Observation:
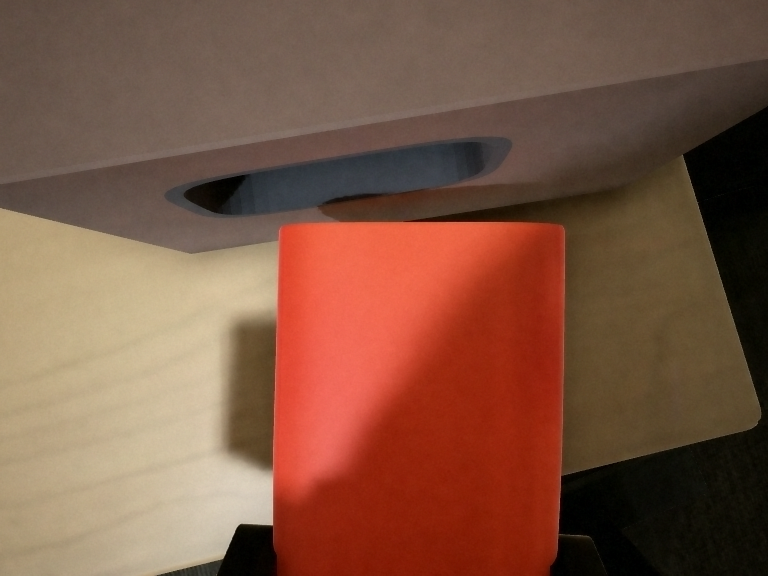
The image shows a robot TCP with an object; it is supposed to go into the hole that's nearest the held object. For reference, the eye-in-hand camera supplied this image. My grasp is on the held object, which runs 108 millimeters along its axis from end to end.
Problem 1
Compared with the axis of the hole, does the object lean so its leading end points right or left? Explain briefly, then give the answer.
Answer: Leading end at [418, 230]
30 mm back along its center line: [415, 430]
If it were straight, that would be at [448, 429]
The difference has a component of 32.0 px left
At about 6.74 px/mm, that's 32.0 / 6.74 = 4.7 mm
Its back end leans asin(4.7 / 30) = 9° that way, so its leading end points right
Final answer: Right
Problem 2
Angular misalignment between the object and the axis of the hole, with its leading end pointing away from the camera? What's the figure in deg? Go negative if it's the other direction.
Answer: -1
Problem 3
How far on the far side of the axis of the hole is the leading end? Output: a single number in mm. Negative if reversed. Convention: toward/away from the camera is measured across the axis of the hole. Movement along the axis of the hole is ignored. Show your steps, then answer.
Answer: Leading end at [418, 230], hole at [342, 183]
Gap along the axis ≈ 8.0 mm
Pushed straight in, it lands at [411, 178]
Its miss has a component of 4.8 px away from the camera
Scale that way ≈ 1.73 px/mm
Offset = 4.8 / 1.73 = 2.8 mm
Final answer: 2.8
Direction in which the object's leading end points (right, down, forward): [0.02, -1.00, 0.03]
